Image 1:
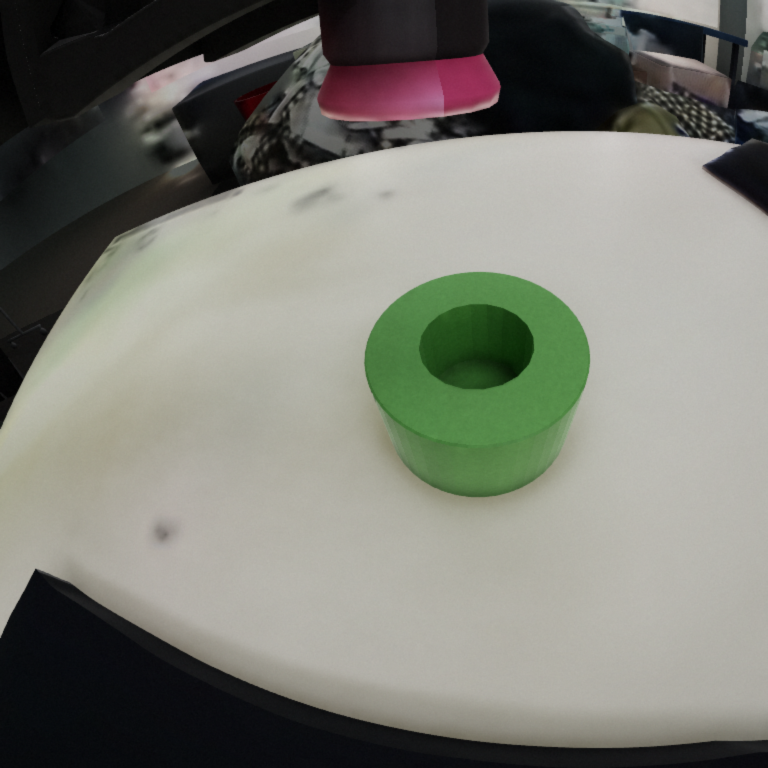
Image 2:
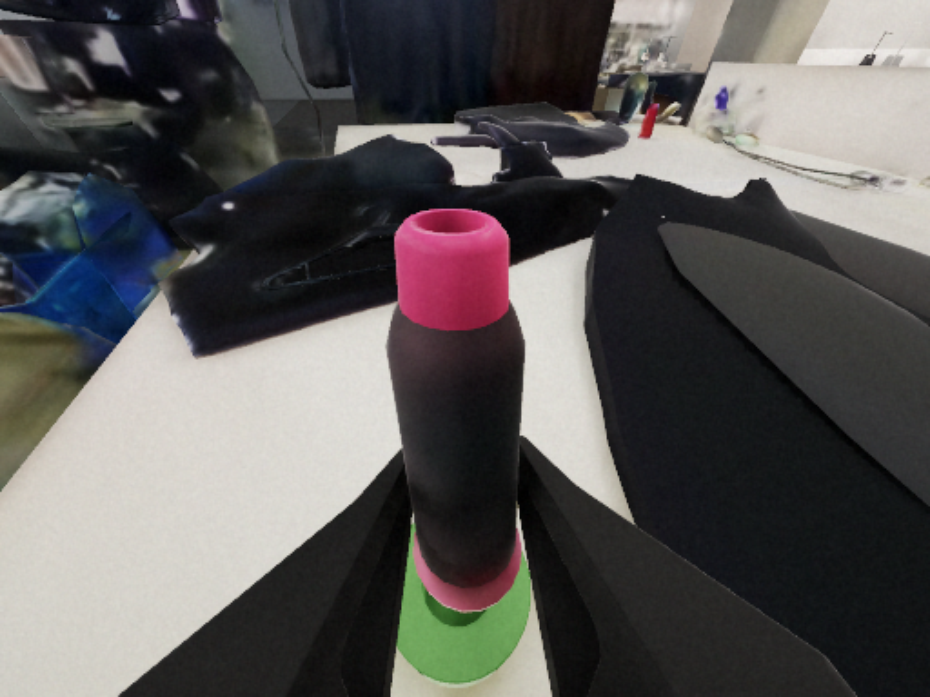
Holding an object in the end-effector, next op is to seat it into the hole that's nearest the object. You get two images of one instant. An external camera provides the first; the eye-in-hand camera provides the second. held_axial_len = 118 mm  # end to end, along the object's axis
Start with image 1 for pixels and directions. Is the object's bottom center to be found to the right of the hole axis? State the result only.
No

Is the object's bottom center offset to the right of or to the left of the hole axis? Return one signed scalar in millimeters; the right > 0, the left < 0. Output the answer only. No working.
-10

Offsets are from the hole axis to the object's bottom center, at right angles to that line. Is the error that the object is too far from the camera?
No

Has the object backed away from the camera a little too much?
No

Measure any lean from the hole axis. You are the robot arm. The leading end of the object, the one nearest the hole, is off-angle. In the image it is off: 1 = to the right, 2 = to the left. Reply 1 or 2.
2

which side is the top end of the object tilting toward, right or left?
right
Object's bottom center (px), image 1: (409, 98)
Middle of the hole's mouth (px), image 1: (476, 342)
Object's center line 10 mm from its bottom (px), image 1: (404, 58)
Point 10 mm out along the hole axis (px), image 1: (475, 323)
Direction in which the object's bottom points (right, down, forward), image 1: [0.12, 0.59, 0.80]
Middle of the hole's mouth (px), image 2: (457, 579)
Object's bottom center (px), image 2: (467, 546)
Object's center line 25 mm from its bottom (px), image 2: (466, 513)
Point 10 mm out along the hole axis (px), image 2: (457, 574)
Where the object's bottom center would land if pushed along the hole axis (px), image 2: (463, 599)
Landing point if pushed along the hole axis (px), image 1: (449, 348)
